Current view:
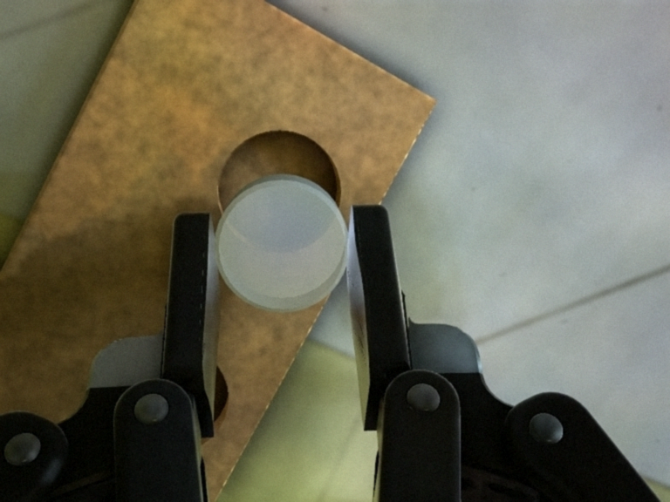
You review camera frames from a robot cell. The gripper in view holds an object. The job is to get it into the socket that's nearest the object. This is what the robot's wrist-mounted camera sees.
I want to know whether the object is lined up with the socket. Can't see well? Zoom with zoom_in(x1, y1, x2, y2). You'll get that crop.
zoom_in(130, 90, 440, 400)
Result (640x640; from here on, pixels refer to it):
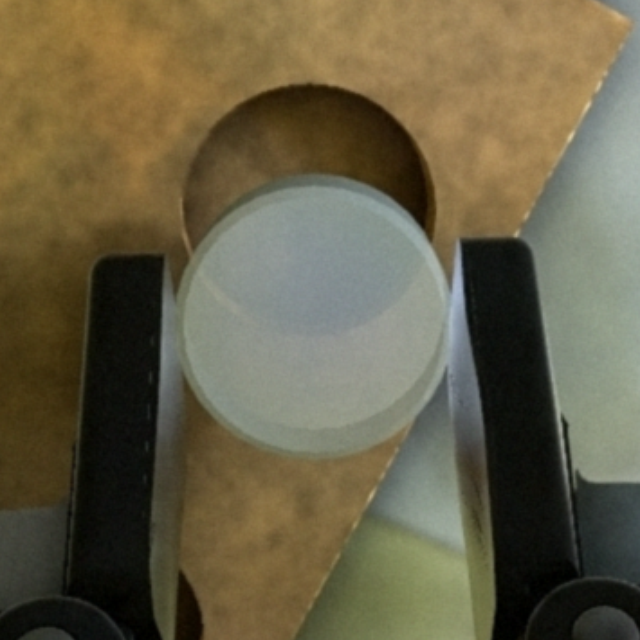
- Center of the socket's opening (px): (309, 212)
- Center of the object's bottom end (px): (315, 303)
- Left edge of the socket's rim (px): (180, 214)
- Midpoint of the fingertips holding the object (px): (314, 306)
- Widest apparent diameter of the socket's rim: 256 px
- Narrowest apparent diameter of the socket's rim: 251 px
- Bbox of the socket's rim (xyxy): [181, 84, 435, 335]
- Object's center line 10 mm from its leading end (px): (314, 321)
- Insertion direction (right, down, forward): [-0.12, -0.20, 0.97]
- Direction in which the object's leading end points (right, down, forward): [-0.06, -0.19, 0.98]
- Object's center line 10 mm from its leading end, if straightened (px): (321, 322)
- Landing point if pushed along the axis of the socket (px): (310, 287)
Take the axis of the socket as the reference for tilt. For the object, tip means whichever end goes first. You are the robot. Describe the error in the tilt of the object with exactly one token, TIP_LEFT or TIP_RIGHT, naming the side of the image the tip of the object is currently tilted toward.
TIP_RIGHT
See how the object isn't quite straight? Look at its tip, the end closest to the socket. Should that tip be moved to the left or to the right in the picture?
Left
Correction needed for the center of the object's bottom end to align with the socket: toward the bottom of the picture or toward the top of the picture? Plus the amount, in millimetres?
Up, 8.3 mm
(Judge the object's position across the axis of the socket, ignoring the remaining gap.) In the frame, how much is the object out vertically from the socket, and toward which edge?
8.3 mm, toward the bottom edge
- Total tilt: 4°
